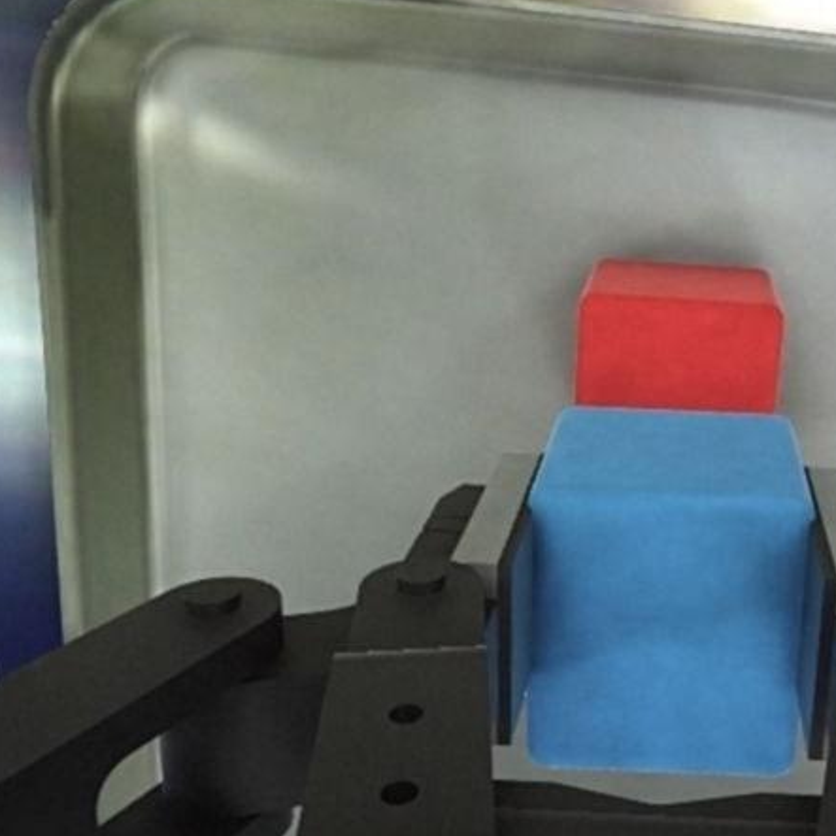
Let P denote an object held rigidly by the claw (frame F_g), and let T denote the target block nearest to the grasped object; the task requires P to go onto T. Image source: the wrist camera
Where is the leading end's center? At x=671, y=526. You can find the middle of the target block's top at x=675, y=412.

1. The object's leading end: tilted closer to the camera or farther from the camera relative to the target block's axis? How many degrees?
0 deg
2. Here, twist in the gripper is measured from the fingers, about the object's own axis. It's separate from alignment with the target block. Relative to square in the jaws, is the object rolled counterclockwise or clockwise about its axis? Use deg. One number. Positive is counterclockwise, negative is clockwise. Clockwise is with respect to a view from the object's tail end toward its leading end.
0
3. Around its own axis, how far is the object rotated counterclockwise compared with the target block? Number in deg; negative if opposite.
2
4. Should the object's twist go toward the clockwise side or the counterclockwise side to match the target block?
clockwise
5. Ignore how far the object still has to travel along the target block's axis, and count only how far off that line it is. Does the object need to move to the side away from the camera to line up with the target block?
No
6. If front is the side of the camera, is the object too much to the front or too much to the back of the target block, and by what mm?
Too much to the back, 7.3 mm.
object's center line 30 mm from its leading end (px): x=666, y=624
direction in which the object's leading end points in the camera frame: [0.01, -0.28, 0.96]
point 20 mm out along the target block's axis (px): x=673, y=452
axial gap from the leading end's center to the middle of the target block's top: 32.3 mm
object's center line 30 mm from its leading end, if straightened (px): x=667, y=625
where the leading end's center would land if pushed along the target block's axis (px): x=674, y=451
